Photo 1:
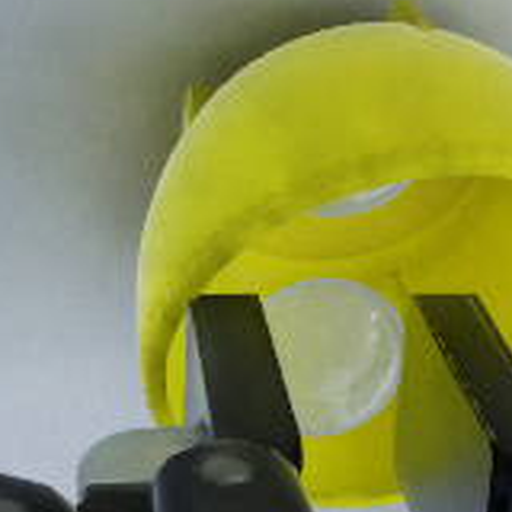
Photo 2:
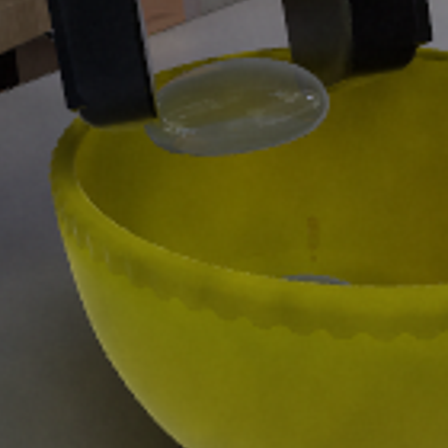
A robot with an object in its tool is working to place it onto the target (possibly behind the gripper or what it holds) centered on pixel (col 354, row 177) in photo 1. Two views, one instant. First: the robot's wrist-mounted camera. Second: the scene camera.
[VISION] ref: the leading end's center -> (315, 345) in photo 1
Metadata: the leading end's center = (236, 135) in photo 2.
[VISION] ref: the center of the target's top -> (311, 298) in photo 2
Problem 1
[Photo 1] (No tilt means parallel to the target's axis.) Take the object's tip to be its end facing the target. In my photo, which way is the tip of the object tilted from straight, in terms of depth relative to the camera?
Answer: Away from the camera
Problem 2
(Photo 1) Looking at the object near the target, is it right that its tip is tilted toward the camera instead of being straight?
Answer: No
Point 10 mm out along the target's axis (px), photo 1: (371, 236)
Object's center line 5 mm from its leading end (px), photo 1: (322, 373)
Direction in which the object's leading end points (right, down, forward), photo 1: [-0.02, -0.65, 0.76]
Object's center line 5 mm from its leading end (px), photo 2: (230, 87)
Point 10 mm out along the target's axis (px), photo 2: (313, 230)
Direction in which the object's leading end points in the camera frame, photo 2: [0.15, 0.93, 0.33]
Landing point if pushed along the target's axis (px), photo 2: (242, 317)
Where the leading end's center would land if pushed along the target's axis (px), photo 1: (277, 195)
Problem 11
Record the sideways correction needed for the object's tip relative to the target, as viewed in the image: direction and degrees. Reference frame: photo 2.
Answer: Left, 6°
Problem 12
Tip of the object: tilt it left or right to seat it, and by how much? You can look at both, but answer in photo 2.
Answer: Left by 6°
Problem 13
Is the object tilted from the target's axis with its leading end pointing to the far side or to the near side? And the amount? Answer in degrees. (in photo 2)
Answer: 10° to the near side
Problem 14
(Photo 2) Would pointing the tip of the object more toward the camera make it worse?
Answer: Yes
